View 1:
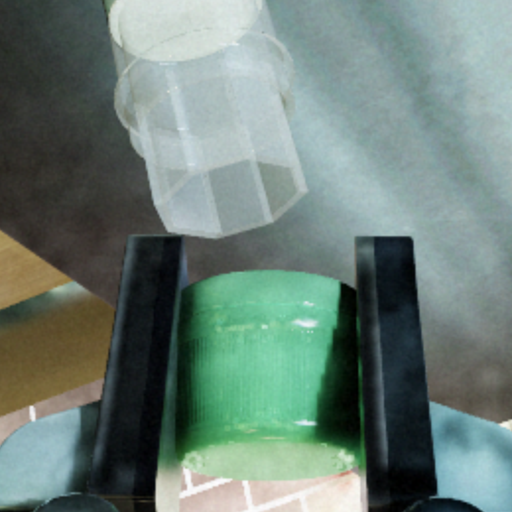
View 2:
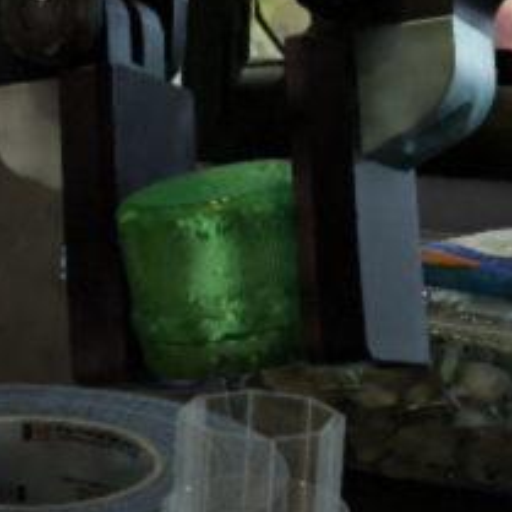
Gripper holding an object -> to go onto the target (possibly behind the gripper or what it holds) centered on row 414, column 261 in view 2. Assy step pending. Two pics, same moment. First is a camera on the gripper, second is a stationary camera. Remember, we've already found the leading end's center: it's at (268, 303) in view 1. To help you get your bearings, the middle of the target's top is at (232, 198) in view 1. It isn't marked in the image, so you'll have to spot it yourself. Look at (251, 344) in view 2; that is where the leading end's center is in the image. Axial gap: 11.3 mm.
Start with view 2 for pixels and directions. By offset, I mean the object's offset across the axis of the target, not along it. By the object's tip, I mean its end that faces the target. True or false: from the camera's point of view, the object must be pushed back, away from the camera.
True

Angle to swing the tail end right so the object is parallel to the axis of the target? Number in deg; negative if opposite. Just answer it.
14
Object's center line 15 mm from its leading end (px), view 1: (269, 421)
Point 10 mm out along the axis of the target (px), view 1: (249, 266)
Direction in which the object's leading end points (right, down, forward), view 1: [0.00, -0.83, 0.55]
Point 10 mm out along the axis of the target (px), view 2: (266, 335)
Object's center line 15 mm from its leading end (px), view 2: (226, 222)
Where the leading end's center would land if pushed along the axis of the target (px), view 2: (245, 437)
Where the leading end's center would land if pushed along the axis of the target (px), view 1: (248, 228)
